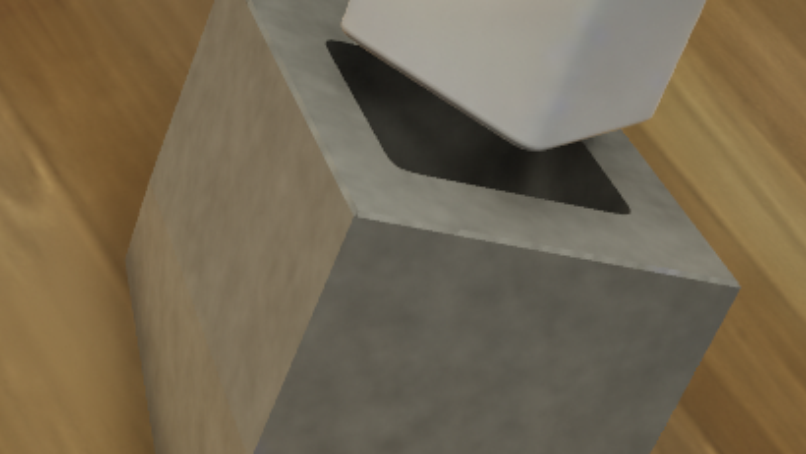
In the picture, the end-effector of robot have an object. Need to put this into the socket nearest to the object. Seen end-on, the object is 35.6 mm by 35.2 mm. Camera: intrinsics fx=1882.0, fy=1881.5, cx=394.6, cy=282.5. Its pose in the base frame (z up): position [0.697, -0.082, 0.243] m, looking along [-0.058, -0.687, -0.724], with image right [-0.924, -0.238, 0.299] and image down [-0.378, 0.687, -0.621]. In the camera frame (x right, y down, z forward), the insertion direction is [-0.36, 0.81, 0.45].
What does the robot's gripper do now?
Turn the object 35° clockwise, as seen from its rear end. Then push it straight in.

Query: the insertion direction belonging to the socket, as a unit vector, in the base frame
[0.00, 0.33, -0.94]

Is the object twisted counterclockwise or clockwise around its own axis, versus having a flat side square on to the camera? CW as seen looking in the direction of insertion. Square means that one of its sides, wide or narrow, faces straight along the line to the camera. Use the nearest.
clockwise

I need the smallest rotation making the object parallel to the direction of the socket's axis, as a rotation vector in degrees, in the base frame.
[0, -1, 0]

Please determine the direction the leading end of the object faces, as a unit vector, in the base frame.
[-0.02, 0.34, -0.94]
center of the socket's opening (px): [475, 125]
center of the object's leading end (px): [496, 80]
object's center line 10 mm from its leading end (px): [523, 17]
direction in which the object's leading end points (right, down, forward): [-0.34, 0.83, 0.45]
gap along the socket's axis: 7.6 mm
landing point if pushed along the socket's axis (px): [476, 126]
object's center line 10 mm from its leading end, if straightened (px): [524, 18]
